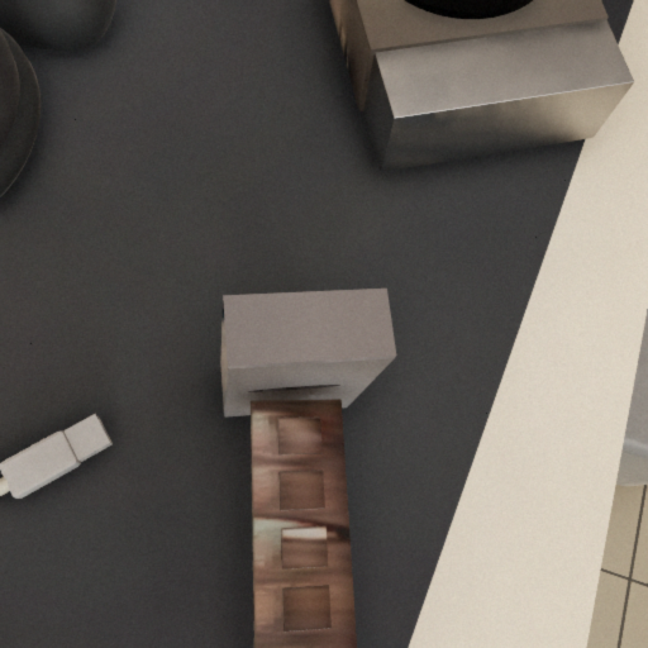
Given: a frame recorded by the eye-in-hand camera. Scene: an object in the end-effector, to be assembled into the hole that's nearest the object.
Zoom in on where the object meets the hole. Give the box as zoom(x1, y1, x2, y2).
zoom(180, 308, 520, 648)
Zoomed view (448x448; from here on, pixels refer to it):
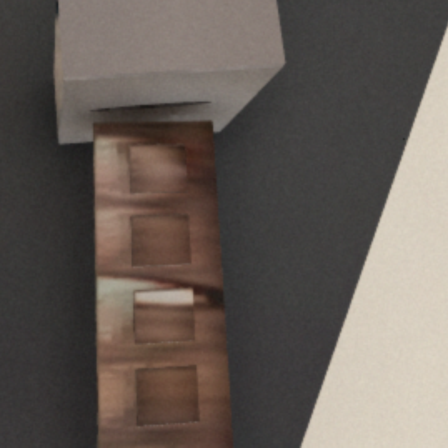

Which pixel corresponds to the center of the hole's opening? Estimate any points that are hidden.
(151, 106)

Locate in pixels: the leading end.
(153, 121)

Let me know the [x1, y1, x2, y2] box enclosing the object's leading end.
[92, 120, 212, 123]

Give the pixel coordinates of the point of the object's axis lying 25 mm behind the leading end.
(157, 231)

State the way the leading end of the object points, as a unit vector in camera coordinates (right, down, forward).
[-0.05, -0.94, 0.33]

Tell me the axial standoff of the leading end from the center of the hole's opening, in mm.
3.8

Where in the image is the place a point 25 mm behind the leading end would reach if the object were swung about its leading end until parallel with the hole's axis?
(163, 231)

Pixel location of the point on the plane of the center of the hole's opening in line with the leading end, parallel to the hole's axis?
(151, 106)

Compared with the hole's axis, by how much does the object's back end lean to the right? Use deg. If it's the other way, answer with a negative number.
-3

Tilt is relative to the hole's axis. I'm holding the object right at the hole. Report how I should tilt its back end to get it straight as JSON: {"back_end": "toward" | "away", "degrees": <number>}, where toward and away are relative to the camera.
{"back_end": "away", "degrees": 2}

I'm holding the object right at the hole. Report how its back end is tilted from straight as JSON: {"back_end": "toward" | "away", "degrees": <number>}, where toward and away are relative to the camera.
{"back_end": "toward", "degrees": 2}

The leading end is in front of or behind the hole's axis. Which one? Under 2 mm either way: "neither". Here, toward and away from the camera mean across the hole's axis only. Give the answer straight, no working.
neither

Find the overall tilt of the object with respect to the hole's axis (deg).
4
